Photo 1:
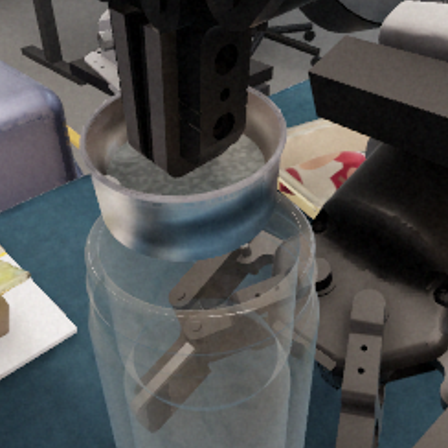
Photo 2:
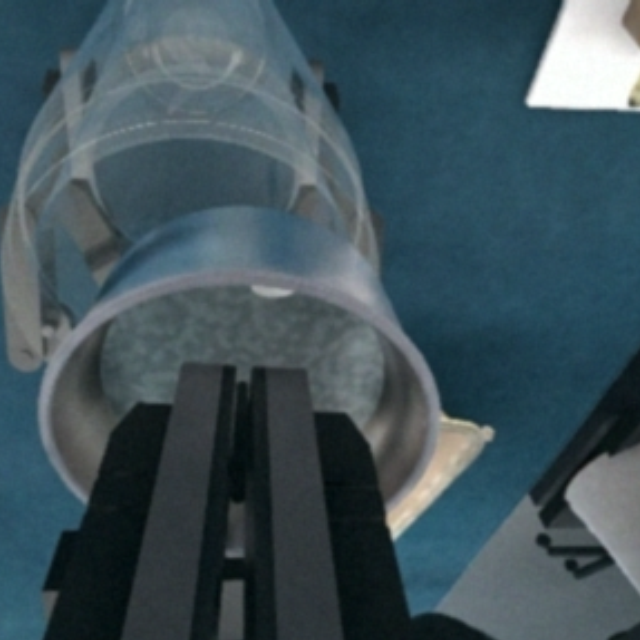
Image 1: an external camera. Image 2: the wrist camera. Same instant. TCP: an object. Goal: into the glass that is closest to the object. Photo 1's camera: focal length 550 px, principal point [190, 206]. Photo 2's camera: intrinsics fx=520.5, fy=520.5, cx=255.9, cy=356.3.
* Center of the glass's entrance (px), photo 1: [198, 234]
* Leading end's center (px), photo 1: [188, 195]
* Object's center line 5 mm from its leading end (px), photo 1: [186, 181]
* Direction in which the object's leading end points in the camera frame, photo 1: [0.06, 0.72, 0.69]
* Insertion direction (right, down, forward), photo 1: [0.05, 0.81, 0.59]
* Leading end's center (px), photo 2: [244, 347]
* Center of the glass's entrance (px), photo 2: [197, 303]
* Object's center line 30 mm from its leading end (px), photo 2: [237, 500]
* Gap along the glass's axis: 7.8 mm
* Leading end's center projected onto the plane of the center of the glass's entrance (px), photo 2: [241, 317]
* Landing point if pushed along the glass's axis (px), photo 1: [189, 218]
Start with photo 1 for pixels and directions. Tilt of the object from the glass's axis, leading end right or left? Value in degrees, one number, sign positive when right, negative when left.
0.8
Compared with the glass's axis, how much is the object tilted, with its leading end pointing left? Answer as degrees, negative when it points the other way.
-0.8
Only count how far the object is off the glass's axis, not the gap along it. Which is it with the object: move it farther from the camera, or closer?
Move it closer to the camera, 7.7 mm.
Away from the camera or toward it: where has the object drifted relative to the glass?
Away from it
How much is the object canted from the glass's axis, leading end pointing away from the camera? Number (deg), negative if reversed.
7.6
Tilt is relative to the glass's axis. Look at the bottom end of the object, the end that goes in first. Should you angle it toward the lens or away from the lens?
toward
